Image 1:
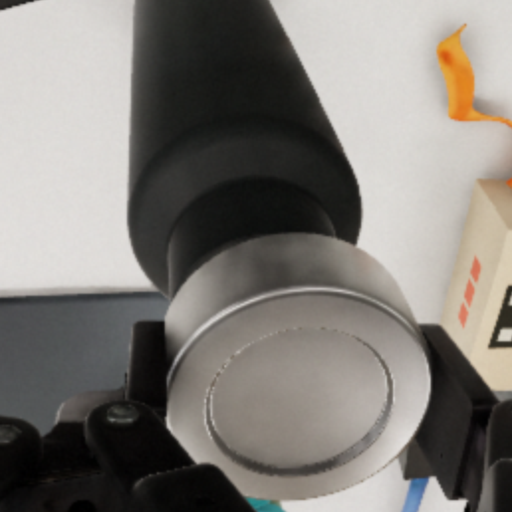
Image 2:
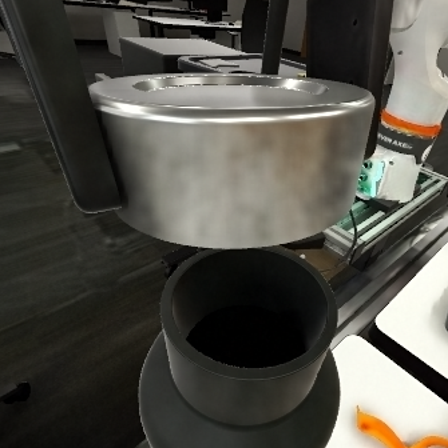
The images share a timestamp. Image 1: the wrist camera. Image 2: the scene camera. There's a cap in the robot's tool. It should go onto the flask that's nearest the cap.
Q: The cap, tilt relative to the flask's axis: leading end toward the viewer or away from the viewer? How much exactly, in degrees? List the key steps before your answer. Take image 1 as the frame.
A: If it were straight, the cap would be seen about 43° from end-on
It's seen about 36° from end-on
Its rear end leans 43 - 36 = 7° toward the viewer, so its leading end points away from the viewer
Final answer: away, 7 degrees
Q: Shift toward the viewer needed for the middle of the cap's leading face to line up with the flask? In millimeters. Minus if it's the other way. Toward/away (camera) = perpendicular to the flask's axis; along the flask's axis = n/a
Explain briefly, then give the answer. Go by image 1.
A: Image 1: leading end at (286, 344), flask at (263, 312)
Image 2: leading end at (236, 185), flask at (251, 296)
Let g be the gap along the axis, d the offset away from image 1's camera, and s the offset to the right in image 1
s ≈ 3.9 mm
In image 1 it looks 8.0 mm out along the axis: 0.65 g + 0.76 d - 0.01 s = 8.0
In image 2 it looks 26.4 mm out along the axis: 0.66 g - 0.5 d + 0.56 s = 26.4
Solving: g = 27.1 mm, d = -12.6 mm
Final answer: -12.6
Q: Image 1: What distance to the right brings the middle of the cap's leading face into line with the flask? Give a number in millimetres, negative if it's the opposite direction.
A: -3.9
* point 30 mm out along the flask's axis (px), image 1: (279, 395)
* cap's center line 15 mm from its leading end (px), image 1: (296, 386)
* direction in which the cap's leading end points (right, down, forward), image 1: [0.00, -0.56, 0.83]
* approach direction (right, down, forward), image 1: [-0.02, -0.65, 0.76]
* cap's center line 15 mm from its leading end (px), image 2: (234, 120)
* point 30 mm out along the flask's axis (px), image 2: (261, 202)
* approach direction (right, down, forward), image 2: [-0.10, 0.76, 0.65]
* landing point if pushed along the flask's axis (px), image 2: (233, 266)
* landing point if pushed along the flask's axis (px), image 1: (271, 272)
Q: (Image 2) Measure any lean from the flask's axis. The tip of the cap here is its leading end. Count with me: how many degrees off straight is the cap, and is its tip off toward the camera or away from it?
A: 5 degrees, toward the camera.
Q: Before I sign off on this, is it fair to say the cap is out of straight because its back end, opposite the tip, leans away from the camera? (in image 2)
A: Yes
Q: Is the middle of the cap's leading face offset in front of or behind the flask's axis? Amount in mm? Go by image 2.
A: behind, 11.6 mm
